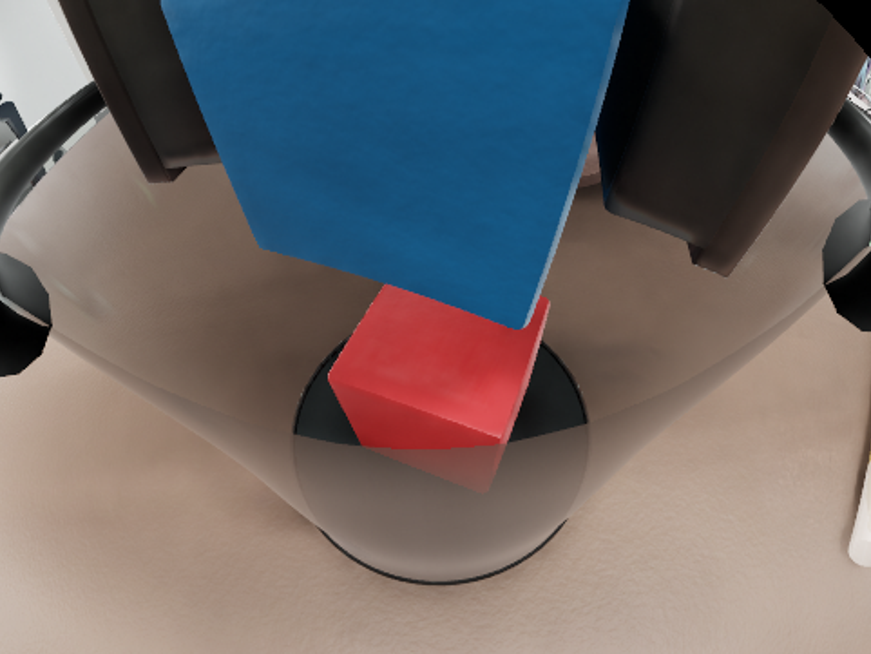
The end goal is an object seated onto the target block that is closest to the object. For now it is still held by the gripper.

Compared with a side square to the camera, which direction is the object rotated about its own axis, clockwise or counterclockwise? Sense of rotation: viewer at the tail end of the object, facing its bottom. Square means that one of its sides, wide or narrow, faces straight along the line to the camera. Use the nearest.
Clockwise
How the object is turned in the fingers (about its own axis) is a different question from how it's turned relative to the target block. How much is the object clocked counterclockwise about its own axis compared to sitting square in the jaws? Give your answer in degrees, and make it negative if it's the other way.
-10
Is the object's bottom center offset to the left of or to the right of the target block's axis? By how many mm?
0.4 mm left
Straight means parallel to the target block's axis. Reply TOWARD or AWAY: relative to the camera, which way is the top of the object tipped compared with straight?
TOWARD
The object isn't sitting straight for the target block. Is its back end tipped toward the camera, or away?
Toward
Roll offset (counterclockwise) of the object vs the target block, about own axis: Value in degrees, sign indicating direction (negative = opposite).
-1
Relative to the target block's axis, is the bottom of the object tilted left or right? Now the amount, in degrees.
4° left
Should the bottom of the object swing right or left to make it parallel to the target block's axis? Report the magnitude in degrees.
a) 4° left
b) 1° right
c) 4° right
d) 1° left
c
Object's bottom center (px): (434, 199)
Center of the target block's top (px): (444, 331)
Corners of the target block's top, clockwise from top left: (400, 255), (552, 296), (502, 440), (322, 376)
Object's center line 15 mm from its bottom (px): (435, 102)
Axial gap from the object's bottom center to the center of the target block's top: 30.6 mm
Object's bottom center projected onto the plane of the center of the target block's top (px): (442, 334)
